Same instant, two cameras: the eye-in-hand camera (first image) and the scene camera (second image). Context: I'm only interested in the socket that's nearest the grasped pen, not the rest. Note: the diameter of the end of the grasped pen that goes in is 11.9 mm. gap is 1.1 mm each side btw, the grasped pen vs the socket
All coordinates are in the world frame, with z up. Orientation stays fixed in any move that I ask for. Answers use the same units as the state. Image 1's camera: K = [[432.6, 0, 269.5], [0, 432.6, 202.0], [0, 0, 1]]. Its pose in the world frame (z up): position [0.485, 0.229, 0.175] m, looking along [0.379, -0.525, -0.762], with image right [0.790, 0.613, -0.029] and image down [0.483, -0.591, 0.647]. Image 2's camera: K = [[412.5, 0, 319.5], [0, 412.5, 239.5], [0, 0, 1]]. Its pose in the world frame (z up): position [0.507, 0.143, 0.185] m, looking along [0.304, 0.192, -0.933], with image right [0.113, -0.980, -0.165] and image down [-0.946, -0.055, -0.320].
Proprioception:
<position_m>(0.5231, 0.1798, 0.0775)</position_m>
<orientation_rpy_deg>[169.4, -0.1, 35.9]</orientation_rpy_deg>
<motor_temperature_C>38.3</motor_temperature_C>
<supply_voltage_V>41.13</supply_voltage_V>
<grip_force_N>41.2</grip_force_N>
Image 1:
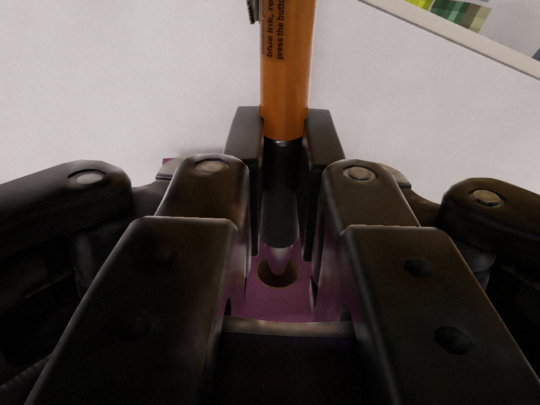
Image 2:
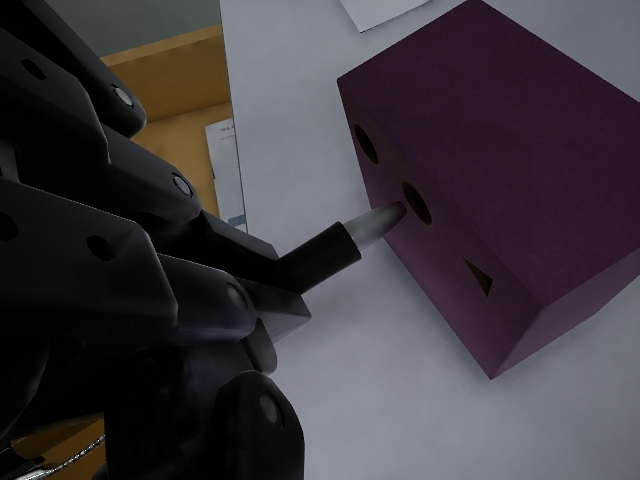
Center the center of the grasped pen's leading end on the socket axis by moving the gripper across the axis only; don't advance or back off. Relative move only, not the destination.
(0.0002, 0.0001, -0.0038)
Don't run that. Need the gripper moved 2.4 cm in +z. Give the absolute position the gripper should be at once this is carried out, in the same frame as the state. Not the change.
(0.5231, 0.1798, 0.1015)
